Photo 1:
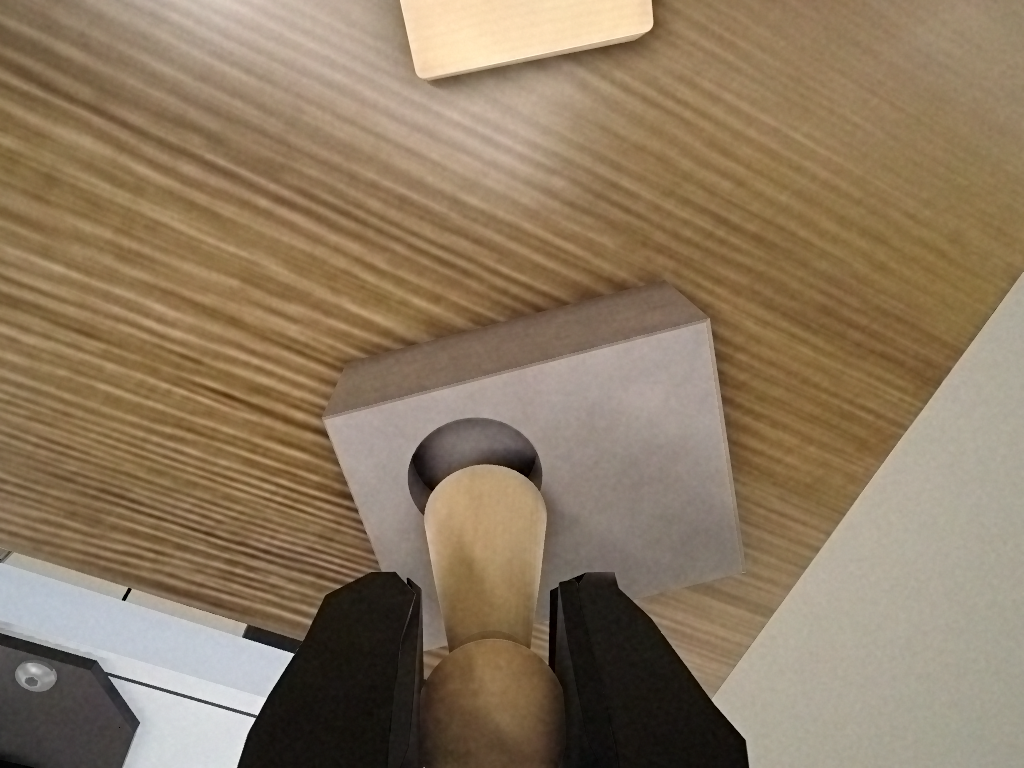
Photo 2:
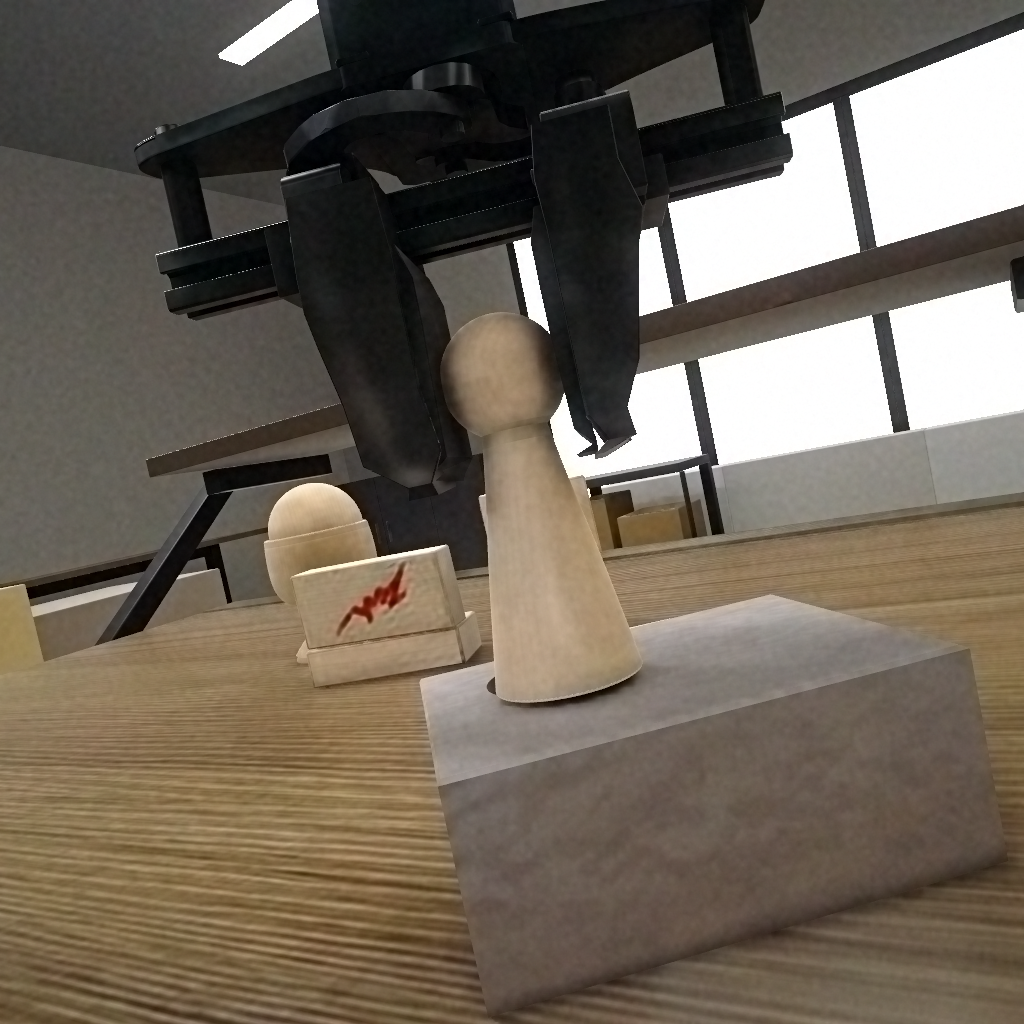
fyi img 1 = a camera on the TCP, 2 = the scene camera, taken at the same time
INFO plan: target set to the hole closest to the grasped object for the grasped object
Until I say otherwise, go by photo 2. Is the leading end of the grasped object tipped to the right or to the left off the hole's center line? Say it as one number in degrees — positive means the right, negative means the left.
1

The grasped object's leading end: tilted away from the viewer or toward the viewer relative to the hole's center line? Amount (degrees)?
toward, 1°

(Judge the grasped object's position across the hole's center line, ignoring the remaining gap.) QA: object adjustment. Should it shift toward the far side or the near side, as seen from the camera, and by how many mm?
Far side, 9 mm

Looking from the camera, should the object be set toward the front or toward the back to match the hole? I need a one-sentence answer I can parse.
It should be set toward the back.

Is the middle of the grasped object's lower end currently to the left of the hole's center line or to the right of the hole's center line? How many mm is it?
right, 1 mm
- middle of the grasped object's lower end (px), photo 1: (485, 518)
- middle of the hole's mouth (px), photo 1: (475, 478)
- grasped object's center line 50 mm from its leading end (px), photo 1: (492, 720)
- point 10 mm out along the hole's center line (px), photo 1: (476, 505)
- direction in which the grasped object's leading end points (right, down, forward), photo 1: [-0.05, -0.36, 0.93]
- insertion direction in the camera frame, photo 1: [-0.07, -0.37, 0.93]
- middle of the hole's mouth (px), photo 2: (560, 671)
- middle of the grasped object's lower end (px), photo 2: (569, 678)
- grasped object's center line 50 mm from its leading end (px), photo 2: (503, 377)
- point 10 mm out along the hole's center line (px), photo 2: (549, 615)
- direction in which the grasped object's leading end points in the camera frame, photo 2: [0.22, 0.98, 0.04]
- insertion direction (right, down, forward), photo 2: [0.20, 0.98, 0.05]
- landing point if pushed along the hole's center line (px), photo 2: (570, 682)
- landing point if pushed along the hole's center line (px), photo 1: (485, 516)

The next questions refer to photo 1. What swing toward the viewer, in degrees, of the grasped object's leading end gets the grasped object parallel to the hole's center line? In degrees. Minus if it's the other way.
1
